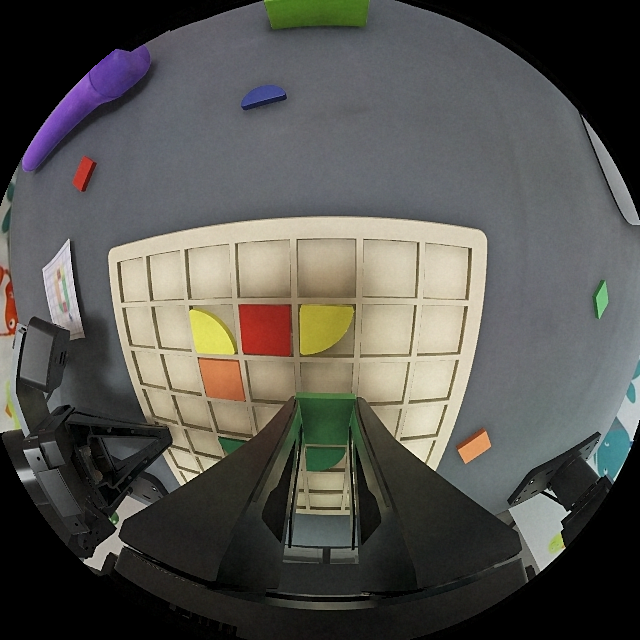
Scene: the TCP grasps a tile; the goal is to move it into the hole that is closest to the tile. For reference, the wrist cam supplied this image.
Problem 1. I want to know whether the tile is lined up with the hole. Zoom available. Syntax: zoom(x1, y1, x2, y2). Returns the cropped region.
zoom(270, 350, 380, 460)
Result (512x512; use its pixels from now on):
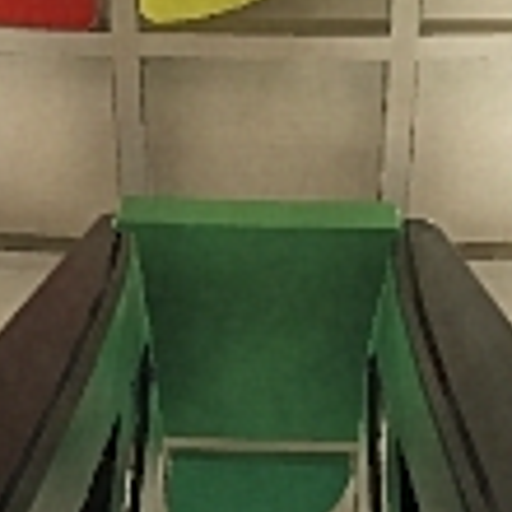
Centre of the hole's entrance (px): (263, 166)
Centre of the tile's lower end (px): (255, 311)
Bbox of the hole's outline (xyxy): [140, 58, 388, 261]
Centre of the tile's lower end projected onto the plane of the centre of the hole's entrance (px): (262, 184)
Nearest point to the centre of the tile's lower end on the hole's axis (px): (257, 292)
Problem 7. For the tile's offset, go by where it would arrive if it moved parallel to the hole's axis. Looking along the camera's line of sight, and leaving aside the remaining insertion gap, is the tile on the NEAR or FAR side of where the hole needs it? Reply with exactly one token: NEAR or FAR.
FAR
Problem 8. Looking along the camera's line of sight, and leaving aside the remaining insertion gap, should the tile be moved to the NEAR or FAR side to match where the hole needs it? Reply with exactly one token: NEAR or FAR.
NEAR
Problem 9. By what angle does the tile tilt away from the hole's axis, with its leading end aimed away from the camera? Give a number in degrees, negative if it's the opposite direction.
4
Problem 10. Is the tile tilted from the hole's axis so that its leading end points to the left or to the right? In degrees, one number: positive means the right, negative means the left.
-1
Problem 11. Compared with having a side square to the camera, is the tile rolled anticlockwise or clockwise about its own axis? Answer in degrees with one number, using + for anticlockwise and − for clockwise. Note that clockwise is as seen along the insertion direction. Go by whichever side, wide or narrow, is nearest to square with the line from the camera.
0
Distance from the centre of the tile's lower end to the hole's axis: 2.4 mm
